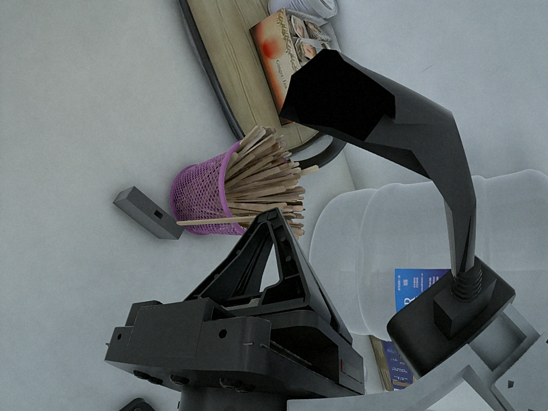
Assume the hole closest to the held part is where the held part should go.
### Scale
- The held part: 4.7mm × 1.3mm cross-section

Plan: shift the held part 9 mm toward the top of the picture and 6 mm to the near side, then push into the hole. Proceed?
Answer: No. Tilt the held part's rear end 7 degrees to the near side, pivoting on its leading end. Twist it 10 degrees clockwise, as seen from its rear end. Then make that move, and guide it straight in.
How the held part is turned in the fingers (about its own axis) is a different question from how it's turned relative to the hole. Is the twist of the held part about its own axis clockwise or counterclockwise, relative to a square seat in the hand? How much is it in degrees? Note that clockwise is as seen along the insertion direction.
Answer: Hard to tell from this view: somewhere between 15 degrees clockwise and 33 degrees counterclockwise. A closer look or another angle would help.
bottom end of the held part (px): (177, 223)
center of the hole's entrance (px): (158, 214)
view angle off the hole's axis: 24 degrees
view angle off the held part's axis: 35 degrees
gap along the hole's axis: 23 mm
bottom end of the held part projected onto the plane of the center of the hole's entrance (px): (165, 224)
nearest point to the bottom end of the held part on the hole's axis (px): (170, 212)
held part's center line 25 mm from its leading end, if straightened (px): (193, 222)
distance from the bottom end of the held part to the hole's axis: 11 mm
